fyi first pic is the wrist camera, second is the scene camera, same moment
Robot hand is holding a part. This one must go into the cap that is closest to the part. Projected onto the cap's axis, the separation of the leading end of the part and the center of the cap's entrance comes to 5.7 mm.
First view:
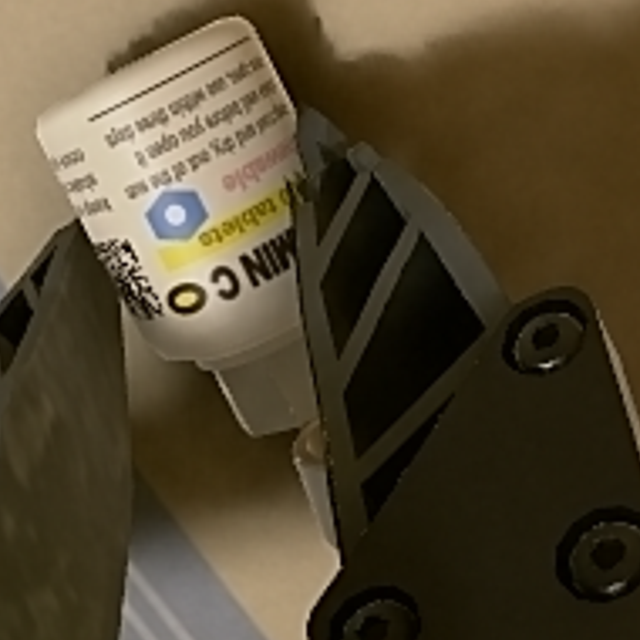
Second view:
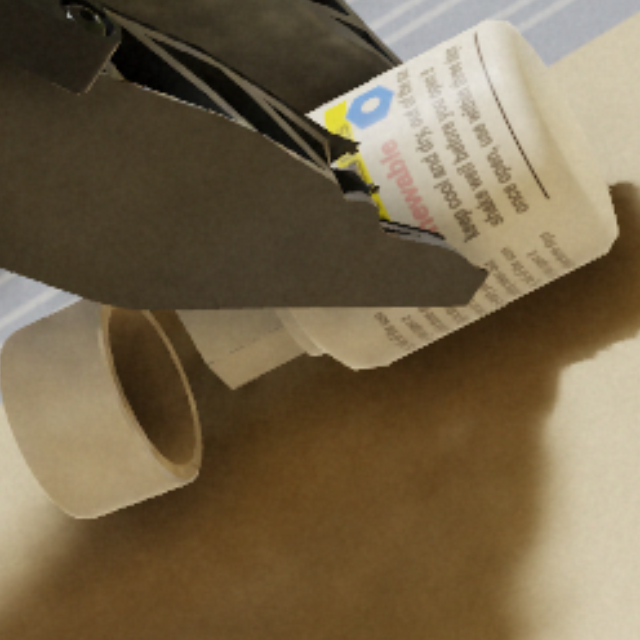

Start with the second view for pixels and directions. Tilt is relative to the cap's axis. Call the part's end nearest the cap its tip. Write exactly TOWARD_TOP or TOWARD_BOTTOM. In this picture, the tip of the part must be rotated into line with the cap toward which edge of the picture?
TOWARD_TOP

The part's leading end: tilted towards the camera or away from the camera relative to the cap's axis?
towards

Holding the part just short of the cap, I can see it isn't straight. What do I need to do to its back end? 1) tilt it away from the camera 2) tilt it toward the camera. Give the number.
2

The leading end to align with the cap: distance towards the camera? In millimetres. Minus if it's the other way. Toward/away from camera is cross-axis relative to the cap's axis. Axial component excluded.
+6.3
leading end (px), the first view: [305, 397]
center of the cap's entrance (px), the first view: [380, 421]
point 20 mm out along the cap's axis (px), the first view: [332, 272]
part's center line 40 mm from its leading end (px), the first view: [157, 106]
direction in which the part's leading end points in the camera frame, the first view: [0.46, 0.89, 0.07]
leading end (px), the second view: [198, 316]
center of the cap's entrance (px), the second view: [152, 383]
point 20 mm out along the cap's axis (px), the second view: [313, 316]
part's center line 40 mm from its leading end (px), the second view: [518, 151]
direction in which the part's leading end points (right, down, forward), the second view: [-0.87, 0.45, 0.20]
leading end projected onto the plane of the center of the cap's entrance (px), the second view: [153, 335]
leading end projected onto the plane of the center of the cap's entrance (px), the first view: [319, 438]

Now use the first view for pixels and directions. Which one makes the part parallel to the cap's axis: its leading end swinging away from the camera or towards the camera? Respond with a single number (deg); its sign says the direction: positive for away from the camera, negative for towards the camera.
+1

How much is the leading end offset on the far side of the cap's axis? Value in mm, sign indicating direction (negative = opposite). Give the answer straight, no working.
+1.2

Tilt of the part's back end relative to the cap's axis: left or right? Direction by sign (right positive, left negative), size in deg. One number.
-8

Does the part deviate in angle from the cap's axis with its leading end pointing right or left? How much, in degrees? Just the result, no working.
right, 8°
